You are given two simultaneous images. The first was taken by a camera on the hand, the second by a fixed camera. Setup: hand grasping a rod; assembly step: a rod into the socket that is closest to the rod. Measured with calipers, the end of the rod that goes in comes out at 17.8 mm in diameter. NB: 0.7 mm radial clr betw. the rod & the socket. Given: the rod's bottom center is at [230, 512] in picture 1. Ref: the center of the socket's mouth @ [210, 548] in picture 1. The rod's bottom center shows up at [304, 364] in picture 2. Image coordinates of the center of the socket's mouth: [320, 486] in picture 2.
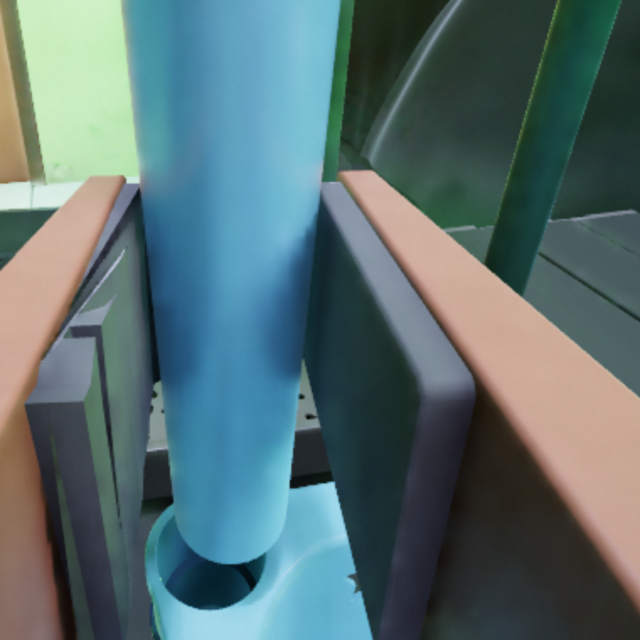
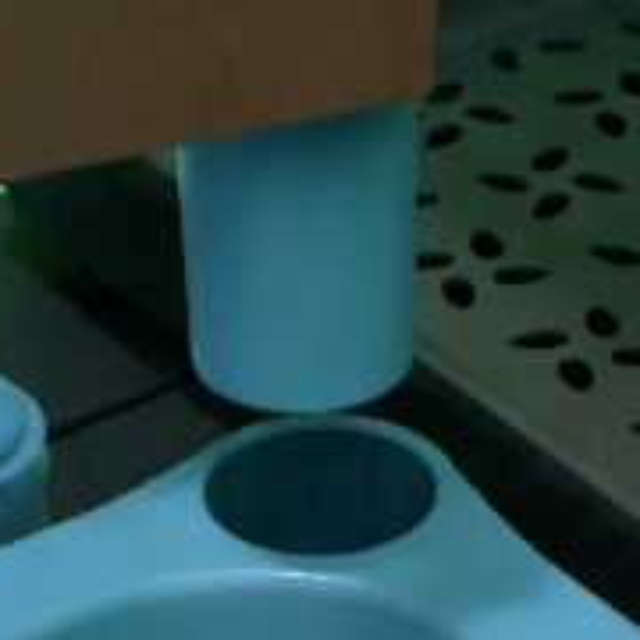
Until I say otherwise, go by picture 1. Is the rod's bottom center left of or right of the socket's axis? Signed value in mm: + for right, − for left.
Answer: 3.2
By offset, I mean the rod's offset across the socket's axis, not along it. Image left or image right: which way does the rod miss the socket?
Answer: Image right
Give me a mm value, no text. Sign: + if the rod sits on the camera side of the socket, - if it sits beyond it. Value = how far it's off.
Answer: 2.5
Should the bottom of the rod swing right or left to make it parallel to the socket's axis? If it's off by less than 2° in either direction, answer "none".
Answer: none
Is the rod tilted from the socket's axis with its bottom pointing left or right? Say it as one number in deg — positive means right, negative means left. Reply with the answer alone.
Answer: 1
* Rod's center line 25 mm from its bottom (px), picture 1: [230, 397]
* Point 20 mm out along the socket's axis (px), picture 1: [210, 474]
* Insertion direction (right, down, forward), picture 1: [-0.02, 0.88, 0.48]
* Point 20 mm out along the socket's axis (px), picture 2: [315, 274]
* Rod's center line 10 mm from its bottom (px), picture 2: [300, 252]
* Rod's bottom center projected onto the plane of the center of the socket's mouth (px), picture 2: [308, 513]
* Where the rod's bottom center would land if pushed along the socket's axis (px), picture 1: [229, 563]
